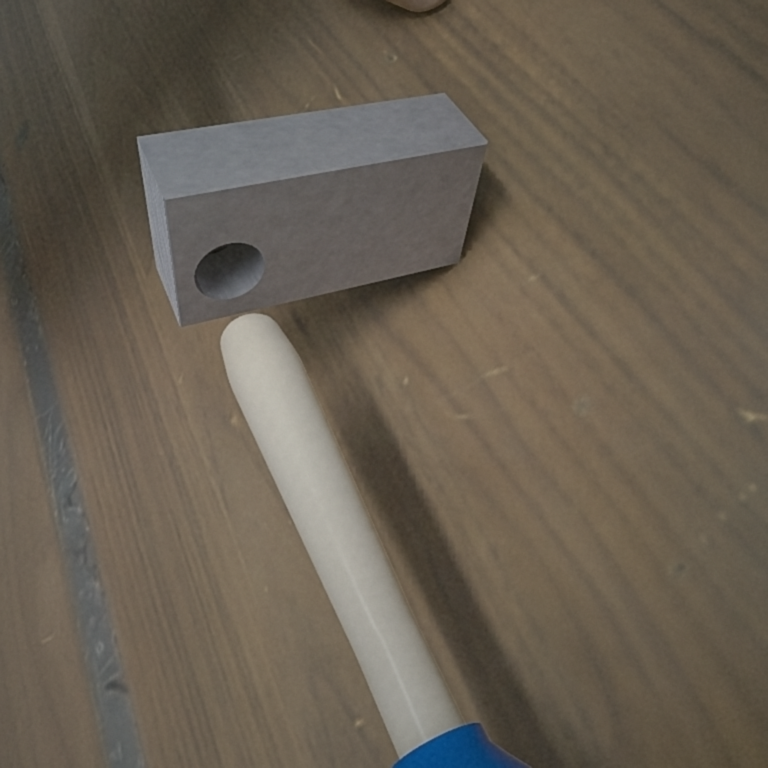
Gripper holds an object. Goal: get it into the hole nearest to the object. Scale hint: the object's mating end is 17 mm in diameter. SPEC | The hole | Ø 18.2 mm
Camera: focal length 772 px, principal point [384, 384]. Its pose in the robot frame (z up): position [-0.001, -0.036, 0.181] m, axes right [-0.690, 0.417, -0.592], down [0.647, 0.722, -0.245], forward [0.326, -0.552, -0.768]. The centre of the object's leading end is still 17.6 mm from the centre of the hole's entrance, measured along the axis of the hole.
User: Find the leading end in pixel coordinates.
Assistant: [246, 330]

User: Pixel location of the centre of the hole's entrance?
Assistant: [230, 271]

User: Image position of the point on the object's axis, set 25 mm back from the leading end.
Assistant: [280, 406]

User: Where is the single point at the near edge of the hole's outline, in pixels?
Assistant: [218, 246]

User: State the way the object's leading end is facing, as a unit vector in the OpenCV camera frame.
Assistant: [-0.40, -0.72, 0.57]

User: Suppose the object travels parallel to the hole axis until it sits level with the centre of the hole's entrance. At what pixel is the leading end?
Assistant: [224, 282]

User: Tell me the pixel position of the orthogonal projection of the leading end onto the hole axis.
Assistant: [252, 319]

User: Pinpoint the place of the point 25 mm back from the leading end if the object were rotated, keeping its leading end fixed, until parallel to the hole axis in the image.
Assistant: [282, 406]

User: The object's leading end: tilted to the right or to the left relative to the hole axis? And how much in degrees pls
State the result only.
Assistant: 1° right

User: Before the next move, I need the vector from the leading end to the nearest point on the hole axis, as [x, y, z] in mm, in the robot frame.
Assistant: [-3.4, 0.0, 0.9]

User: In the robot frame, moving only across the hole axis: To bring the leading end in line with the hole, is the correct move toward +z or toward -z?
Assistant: +z

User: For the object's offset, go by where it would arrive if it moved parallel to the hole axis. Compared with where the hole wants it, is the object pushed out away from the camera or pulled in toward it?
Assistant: Pushed out

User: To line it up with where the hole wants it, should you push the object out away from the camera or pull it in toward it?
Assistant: Pull in

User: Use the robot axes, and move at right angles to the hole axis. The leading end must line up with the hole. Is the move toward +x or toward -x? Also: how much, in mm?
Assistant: 3.4 mm -x

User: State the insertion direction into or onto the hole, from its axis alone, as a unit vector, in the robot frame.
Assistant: [0.00, -1.00, 0.00]

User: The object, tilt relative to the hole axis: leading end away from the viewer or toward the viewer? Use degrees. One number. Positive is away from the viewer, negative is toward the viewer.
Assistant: +1
